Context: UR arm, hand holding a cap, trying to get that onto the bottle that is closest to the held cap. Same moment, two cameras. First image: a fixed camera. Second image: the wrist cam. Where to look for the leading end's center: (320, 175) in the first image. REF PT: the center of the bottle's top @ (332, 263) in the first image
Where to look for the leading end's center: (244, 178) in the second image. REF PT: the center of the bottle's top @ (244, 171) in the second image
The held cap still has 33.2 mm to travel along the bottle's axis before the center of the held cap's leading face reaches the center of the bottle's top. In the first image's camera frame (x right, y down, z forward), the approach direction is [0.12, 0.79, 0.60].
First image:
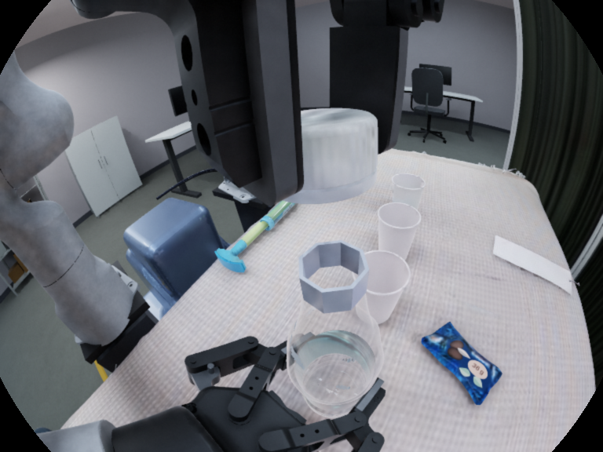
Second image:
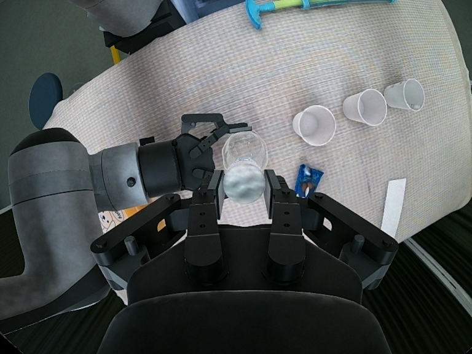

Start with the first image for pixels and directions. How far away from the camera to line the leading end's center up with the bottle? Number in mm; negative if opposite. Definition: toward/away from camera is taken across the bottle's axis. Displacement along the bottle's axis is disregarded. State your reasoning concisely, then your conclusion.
The first image: leading end at (320, 175), bottle at (332, 263)
The second image: leading end at (244, 178), bottle at (244, 171)
Let g be the gap along the axis, d the offset away from the first image's camera, and s the offset to the right in the first image
s ≈ -1.9 mm
In the first image it looks 24.2 mm out along the axis: 0.69 g + 0.73 d + 0.01 s = 24.2
In the second image it looks 5.6 mm out along the axis: 0.25 g - 0.73 d + 0.64 s = 5.6
Solving: g = 33.0 mm, d = 2.0 mm
Answer: -2.0
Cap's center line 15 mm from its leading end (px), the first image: (314, 123)
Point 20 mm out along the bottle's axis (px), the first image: (330, 217)
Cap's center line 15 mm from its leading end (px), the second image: (244, 184)
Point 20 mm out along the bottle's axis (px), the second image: (244, 177)
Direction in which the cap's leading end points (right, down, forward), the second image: [0.04, -0.25, 0.97]
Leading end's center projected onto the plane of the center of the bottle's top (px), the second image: (244, 169)
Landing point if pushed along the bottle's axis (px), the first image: (327, 259)
